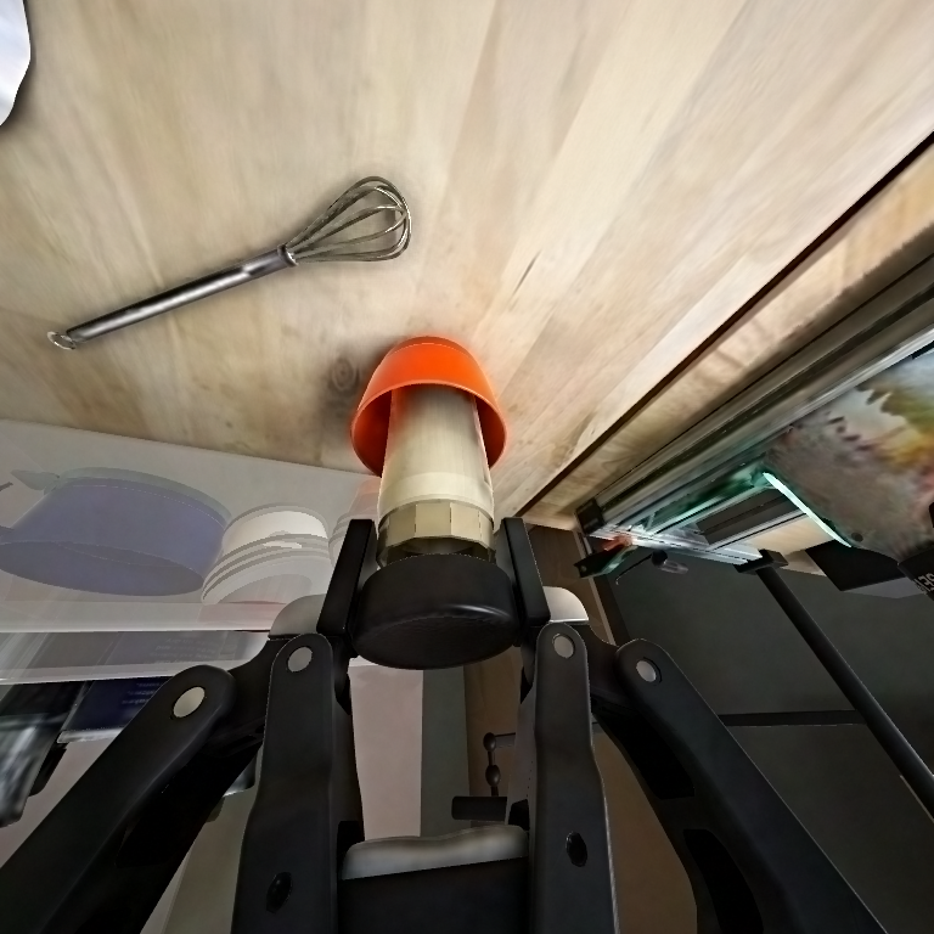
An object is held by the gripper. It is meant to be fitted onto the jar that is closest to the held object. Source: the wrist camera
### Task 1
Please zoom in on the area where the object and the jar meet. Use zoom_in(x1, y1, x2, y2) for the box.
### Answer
zoom_in(320, 450, 580, 710)
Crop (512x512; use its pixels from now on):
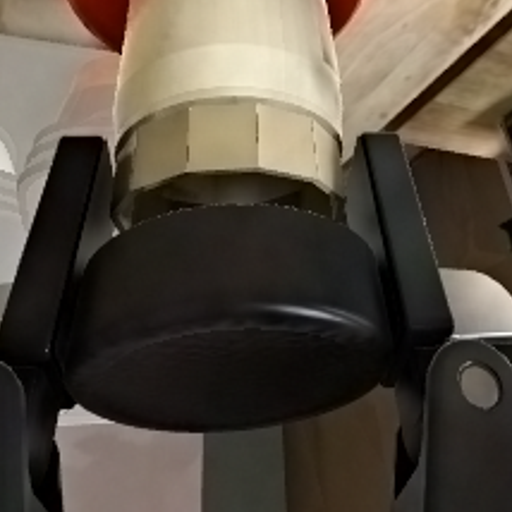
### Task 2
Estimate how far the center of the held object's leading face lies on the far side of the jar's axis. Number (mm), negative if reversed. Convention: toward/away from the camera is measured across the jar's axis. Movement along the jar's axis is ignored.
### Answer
-2.3
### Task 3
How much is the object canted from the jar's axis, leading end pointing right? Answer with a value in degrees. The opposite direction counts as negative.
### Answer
+0.8
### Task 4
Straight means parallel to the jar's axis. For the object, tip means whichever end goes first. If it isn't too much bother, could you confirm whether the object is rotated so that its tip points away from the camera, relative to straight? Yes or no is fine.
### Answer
Yes
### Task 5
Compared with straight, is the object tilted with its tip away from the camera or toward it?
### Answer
It's tilted with its tip away from the camera.
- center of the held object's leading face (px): x=233, y=282
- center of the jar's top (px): x=231, y=220
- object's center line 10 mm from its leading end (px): x=232, y=346
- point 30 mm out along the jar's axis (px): x=233, y=417
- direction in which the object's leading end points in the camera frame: [-0.07, -0.66, 0.75]
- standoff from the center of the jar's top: 11.4 mm
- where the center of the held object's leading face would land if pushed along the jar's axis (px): x=232, y=215
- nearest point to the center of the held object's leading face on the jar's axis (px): x=232, y=286
